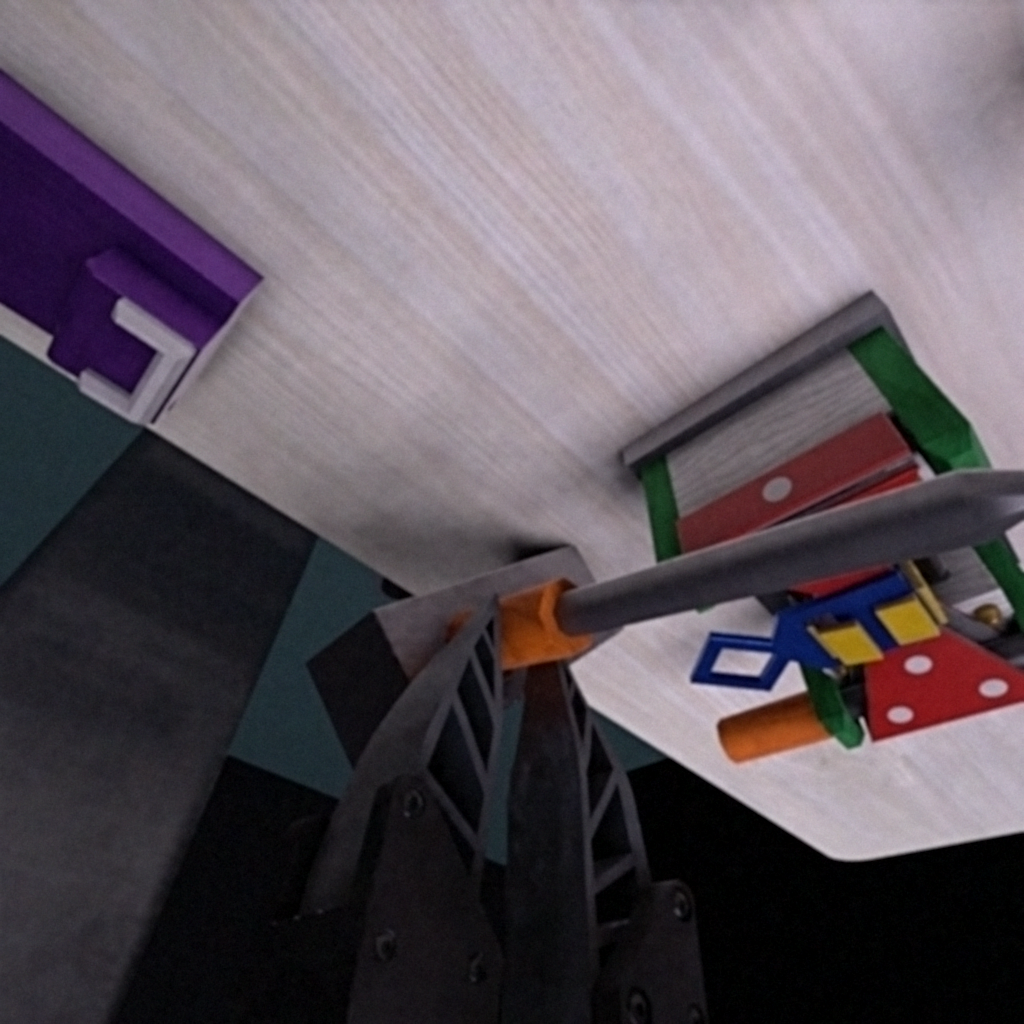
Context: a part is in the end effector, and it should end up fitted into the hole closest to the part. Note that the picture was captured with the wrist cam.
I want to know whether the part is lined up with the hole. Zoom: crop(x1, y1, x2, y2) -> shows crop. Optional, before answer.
crop(380, 470, 650, 740)
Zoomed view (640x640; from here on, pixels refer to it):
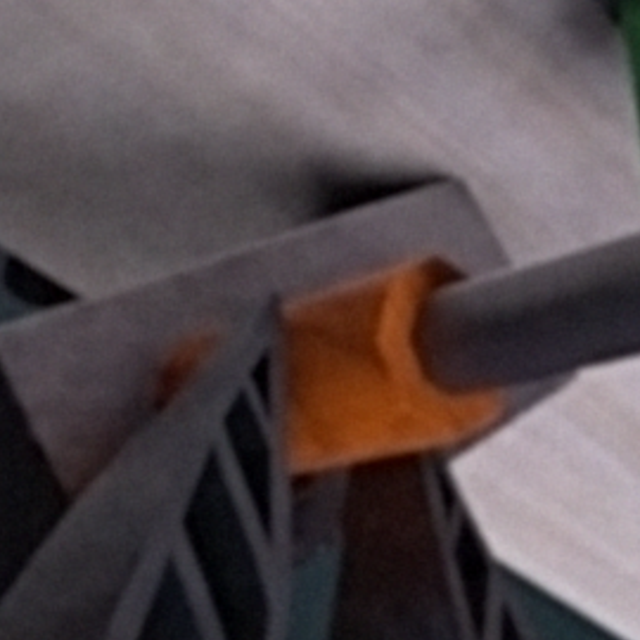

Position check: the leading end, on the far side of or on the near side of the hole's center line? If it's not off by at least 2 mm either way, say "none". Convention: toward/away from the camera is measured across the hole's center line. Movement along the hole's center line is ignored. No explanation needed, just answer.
Near side

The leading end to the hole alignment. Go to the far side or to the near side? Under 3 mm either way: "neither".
Far side

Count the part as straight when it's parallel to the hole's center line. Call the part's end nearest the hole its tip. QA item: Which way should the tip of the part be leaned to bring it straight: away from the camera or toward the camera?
The tip should be leaned 12° toward the camera.

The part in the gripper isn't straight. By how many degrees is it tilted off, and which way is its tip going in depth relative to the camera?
12°, tip away from the camera

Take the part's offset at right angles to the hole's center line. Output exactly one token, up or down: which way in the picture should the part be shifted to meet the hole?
down

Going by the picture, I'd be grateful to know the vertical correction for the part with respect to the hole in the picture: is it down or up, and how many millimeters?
Down, 5.1 mm

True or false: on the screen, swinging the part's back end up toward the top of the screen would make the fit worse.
False

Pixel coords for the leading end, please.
(217, 406)

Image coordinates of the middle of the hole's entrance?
(261, 430)

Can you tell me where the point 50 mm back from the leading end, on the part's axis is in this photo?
(533, 321)

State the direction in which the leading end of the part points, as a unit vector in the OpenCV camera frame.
[-0.63, 0.31, 0.71]

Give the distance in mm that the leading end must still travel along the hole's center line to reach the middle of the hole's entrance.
3.9 mm

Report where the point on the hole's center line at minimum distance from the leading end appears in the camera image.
(282, 418)

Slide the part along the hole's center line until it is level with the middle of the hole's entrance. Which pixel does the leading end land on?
(196, 420)
